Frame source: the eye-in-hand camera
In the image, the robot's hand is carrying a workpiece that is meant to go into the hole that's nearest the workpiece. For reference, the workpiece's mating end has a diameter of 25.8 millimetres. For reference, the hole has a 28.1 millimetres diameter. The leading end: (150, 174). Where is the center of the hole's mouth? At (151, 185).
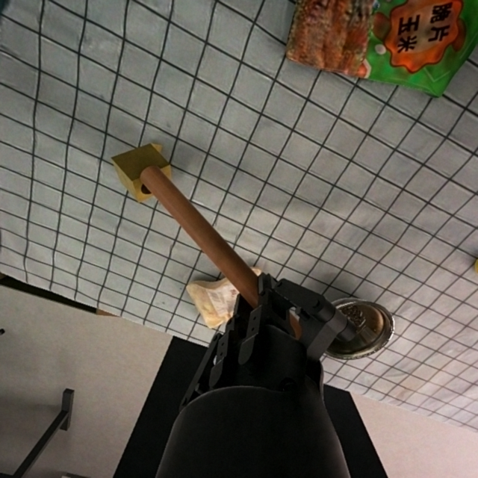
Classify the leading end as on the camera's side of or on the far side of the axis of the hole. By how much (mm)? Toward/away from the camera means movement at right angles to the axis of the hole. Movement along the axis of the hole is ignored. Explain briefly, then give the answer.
Leading end at (150, 174), hole at (151, 185)
Gap along the axis ≈ 0.0 mm
Pushed straight in, it lands at (150, 174)
Its miss has a component of 9.8 px towards the camera
Scale that way ≈ 0.54 px/mm
Offset = 9.8 / 0.54 = 18.1 mm
Answer: camera's side, 18.1 mm
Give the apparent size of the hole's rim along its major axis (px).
23 px
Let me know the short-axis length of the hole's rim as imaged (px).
14 px
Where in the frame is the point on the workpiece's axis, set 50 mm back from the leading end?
(176, 204)
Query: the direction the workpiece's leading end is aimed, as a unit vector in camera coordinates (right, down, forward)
[-0.67, -0.72, 0.15]
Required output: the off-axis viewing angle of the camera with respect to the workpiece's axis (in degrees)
53 deg
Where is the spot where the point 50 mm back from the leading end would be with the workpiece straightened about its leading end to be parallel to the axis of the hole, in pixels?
(177, 203)
